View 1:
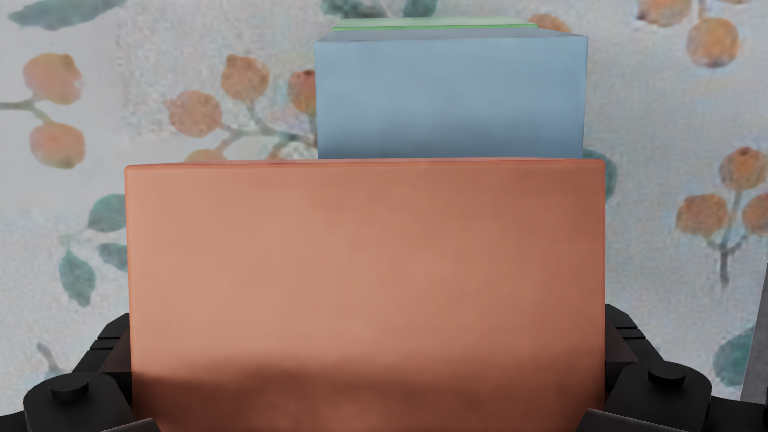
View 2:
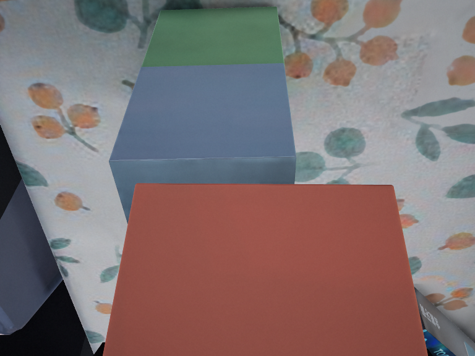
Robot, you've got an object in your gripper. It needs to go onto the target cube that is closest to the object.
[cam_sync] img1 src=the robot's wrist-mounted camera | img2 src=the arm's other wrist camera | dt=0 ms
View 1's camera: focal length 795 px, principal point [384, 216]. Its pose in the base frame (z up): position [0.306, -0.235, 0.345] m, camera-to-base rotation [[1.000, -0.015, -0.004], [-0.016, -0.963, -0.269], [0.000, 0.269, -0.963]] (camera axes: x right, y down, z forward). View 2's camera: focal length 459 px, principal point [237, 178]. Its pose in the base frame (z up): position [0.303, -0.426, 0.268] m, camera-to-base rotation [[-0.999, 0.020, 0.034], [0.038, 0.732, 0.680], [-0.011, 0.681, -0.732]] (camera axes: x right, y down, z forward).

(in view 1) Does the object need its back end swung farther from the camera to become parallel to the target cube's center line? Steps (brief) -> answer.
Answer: Leading end at [369, 308]
50 mm back along its center line: [371, 362]
If it were straight, that would be at [363, 417]
The difference has a component of 51.3 px closer to the camera
At about 5.24 px/mm, that's 51.3 / 5.24 = 9.8 mm
Its back end leans asin(9.8 / 50) = 11° that way, so its leading end points farther from the camera
Answer: yes
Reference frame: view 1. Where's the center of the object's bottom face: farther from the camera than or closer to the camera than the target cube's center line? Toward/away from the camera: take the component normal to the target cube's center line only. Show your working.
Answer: View 1: leading end at [369, 308], target cube at [450, 174]
View 2: leading end at [261, 243], target cube at [209, 223]
Let g be the gap along the axis, d the offset away from view 1's camera, and s the offset to the right in view 1
s ≈ -23.7 mm
In view 1 it looks 22.9 mm out along the axis: 0.23 g + 0.94 d + 0.24 s = 22.9
In view 2 it looks 5.4 mm out along the axis: 0.75 g - 0.64 d + 0.15 s = 5.4
Solving: g = 31.3 mm, d = 22.7 mm
Answer: farther
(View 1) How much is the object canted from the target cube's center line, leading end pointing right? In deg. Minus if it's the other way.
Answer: -3
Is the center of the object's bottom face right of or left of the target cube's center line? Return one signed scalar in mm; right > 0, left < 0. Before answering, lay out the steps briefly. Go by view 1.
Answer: Leading end at [369, 308], target cube at [450, 174]
Gap along the axis ≈ 31.2 mm
Pushed straight on, it lands at [371, 264]
Its miss has a component of 88.5 px left
Scale that way ≈ 3.73 px/mm
Offset = 88.5 / 3.73 = 23.7 mm
Answer: -23.7
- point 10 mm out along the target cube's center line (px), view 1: [453, 183]
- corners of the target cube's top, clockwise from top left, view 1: [311, 39], [591, 34], [577, 299], [321, 302]
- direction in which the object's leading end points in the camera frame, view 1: [-0.03, -0.07, 1.00]
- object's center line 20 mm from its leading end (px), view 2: [261, 301]
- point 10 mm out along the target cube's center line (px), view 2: [207, 241]
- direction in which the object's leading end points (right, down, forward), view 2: [0.03, -0.81, 0.58]
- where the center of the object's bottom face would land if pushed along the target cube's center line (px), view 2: [259, 179]
